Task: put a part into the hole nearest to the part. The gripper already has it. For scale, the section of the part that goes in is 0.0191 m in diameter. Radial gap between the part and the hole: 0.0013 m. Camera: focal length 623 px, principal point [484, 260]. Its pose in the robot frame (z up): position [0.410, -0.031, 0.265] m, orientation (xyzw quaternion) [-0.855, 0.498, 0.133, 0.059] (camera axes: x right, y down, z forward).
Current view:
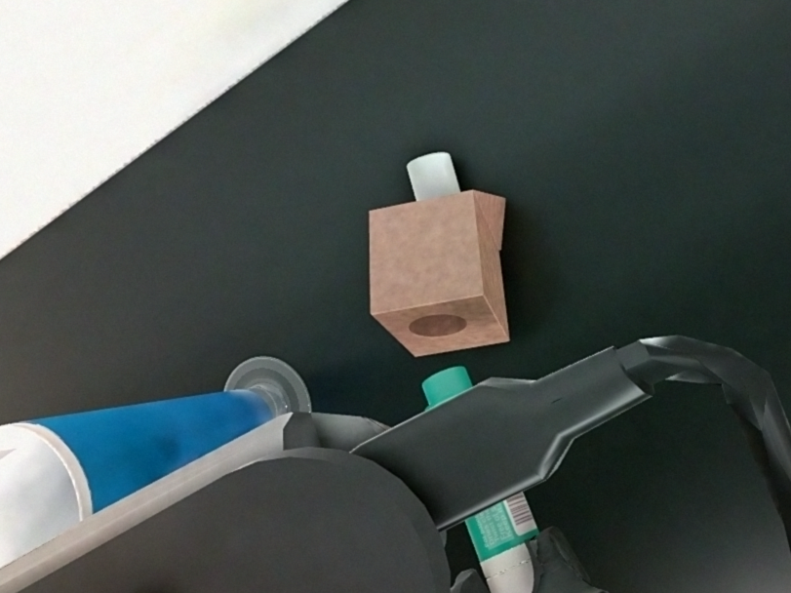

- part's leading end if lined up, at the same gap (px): [442, 390]
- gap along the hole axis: 24 mm
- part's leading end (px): [443, 377]
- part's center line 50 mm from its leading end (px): [503, 530]

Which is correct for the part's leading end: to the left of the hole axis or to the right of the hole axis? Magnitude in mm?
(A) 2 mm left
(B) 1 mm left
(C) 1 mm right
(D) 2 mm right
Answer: C

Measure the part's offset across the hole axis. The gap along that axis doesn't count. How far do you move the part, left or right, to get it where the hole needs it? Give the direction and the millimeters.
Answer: 1 mm left
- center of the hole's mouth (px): [438, 325]

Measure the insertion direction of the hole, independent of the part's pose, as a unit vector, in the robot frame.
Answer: [0.64, 0.63, -0.44]

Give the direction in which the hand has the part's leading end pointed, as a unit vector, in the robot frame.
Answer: [0.48, 0.83, -0.30]

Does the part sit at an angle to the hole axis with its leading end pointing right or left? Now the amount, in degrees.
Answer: left, 17°

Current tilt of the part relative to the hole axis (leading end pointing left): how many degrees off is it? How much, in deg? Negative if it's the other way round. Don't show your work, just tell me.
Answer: 17

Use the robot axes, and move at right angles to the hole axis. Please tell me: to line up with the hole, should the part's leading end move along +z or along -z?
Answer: -z
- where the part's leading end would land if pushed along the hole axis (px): [439, 309]
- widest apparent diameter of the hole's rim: 59 px
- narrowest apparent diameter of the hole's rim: 22 px

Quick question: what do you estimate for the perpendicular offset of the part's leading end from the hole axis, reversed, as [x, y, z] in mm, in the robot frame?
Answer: [-9.1, 0.8, -12.2]

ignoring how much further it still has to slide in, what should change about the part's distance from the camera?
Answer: make it farther
